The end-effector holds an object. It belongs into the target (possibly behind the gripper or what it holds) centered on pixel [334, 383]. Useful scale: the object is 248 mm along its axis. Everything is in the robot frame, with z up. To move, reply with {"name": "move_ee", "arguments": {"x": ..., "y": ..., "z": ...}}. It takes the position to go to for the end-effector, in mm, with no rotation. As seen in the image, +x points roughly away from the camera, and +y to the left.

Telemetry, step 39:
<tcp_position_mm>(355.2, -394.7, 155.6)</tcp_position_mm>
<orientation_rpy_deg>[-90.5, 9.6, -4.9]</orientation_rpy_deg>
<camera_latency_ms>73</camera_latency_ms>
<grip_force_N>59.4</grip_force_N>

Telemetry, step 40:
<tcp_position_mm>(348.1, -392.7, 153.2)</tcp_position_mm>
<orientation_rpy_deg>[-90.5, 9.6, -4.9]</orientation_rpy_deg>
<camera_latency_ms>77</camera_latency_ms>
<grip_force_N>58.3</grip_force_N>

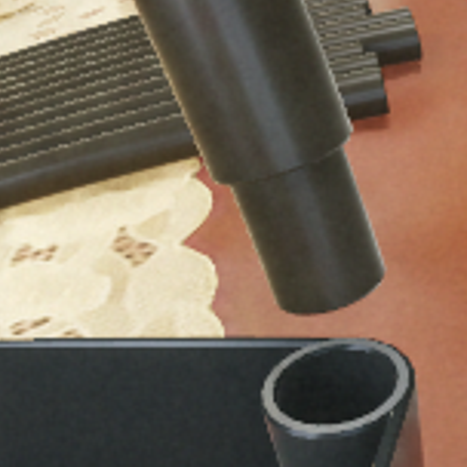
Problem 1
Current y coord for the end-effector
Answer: -392.7

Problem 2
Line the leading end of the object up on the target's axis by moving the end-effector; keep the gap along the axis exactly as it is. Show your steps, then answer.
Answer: Now at (348.1, -392.7, 153.2)
Move by (-8.5, 2.6, 0.0)
x: 348.1 - 8.5 = 339.6
y: -392.7 + 2.6 = -390.1
z: 153.2 + 0.0 = 153.2
Final answer: {"name": "move_ee", "arguments": {"x": 339.6, "y": -390.1, "z": 153.2}}

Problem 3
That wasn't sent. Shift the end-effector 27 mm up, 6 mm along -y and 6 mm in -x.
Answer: {"name": "move_ee", "arguments": {"x": 342.1, "y": -398.7, "z": 180.2}}
